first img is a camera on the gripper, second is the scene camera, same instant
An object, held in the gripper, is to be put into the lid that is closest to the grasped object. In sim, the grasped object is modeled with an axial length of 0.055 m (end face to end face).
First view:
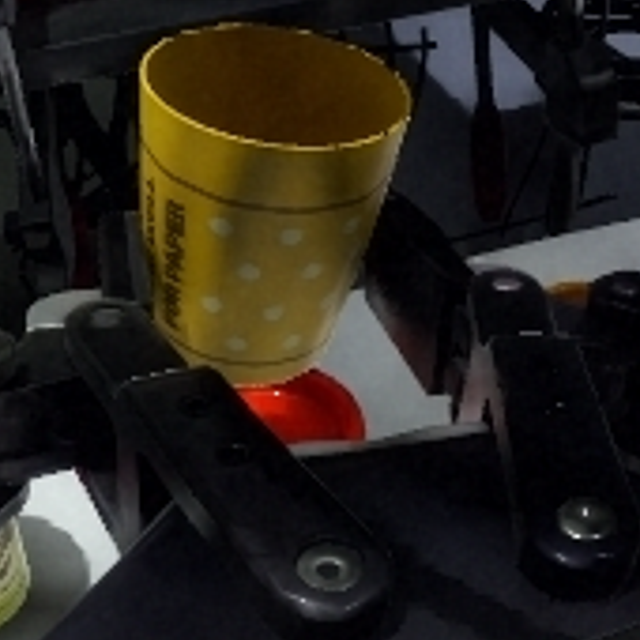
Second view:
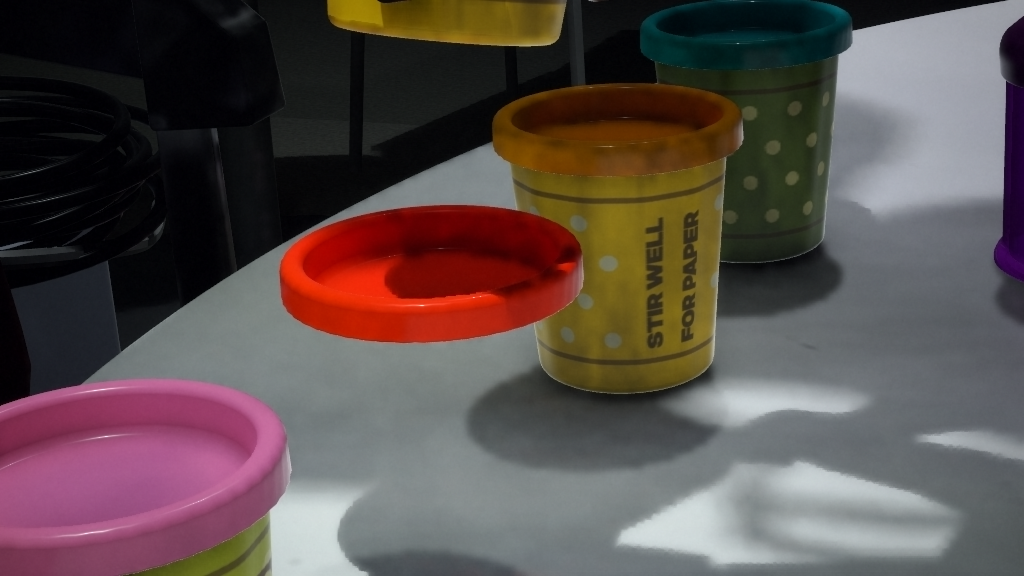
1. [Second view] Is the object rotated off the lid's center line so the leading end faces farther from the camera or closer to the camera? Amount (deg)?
10 deg closer

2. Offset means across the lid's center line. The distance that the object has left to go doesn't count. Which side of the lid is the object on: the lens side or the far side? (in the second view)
the lens side

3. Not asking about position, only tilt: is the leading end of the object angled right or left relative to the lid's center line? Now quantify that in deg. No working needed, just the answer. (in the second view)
9 deg left

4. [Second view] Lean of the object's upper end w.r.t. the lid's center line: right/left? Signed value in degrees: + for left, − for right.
-9
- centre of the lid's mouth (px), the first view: (255, 431)
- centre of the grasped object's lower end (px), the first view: (237, 325)
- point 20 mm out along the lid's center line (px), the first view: (247, 369)
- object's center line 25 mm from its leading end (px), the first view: (255, 225)
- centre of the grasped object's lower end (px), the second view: (442, 36)
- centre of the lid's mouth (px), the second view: (430, 251)
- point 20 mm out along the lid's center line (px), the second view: (422, 137)
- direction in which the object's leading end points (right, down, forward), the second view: [-0.10, 0.98, 0.18]
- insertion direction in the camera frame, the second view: [0.06, 0.94, 0.35]
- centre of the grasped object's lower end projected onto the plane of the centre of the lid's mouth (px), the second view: (458, 257)
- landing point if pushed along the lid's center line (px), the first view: (252, 450)

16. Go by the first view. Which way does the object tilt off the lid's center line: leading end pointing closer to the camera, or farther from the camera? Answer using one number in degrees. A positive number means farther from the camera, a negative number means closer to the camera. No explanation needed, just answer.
3

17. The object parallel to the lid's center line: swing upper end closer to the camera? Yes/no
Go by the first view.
no
